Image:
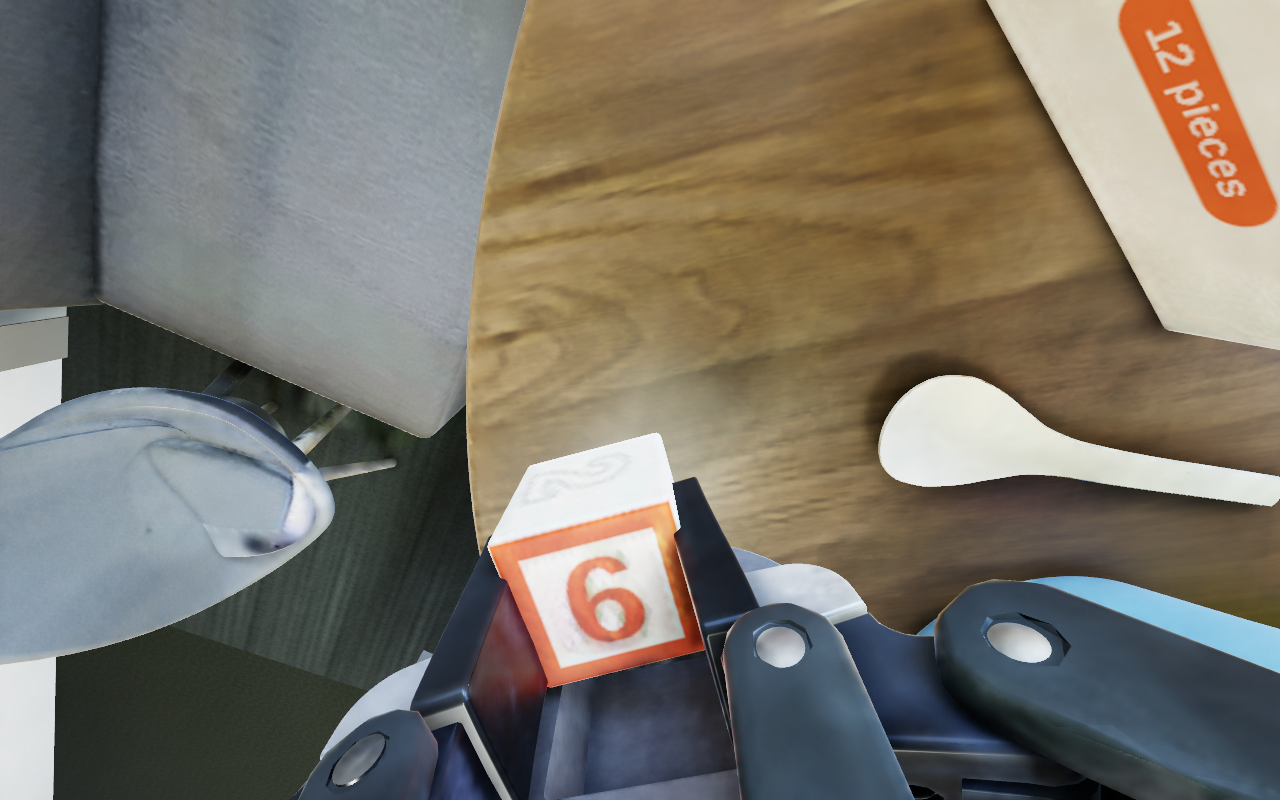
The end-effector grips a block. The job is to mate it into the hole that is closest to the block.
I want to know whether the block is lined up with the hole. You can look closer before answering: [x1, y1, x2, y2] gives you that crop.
[390, 260, 930, 800]
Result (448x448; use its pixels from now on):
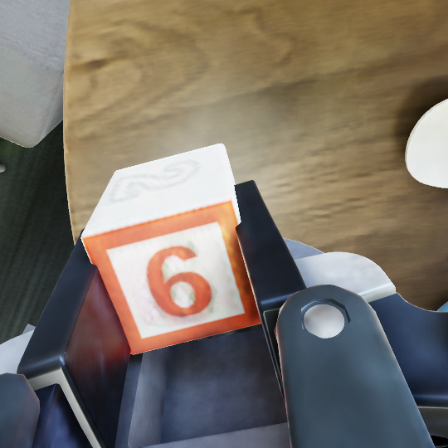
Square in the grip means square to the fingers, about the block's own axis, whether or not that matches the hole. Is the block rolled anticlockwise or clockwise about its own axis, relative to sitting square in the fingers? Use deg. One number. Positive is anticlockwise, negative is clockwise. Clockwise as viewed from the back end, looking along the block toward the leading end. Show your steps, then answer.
Across its leading end, its midline runs from (140, 302) to (258, 274)
Square in the fingers, that would run from (139, 304) to (258, 272)
So it's rolled about 3° clockwise
Answer: -3
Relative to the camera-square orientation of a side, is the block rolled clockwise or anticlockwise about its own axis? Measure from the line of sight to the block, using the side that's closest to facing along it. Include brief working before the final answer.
Across its leading end, its midline runs from (140, 302) to (258, 274)
Square to the camera, that would run from (139, 312) to (255, 266)
So it's rolled about 13° clockwise
Answer: clockwise
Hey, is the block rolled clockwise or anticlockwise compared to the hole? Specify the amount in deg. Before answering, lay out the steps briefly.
Across its leading end, its midline runs from (140, 302) to (258, 274)
Matched to the hole, that would run from (140, 301) to (258, 276)
So it's rolled about 2° anticlockwise
Answer: 2° anticlockwise
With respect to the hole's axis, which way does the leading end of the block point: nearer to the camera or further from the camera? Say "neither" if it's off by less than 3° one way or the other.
nearer
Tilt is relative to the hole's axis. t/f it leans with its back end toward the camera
false
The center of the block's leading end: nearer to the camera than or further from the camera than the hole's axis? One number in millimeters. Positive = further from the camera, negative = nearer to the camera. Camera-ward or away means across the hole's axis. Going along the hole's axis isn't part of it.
+11.6
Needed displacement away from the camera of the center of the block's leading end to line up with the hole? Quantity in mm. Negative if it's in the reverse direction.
-11.6
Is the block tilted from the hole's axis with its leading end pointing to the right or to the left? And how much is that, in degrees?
1° right
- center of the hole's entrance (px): (216, 344)
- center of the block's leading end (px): (198, 288)
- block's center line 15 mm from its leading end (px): (181, 236)
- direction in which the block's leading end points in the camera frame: [0.26, 0.93, 0.26]
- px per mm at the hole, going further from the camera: 4.0
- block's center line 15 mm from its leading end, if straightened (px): (183, 238)
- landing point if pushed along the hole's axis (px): (204, 305)
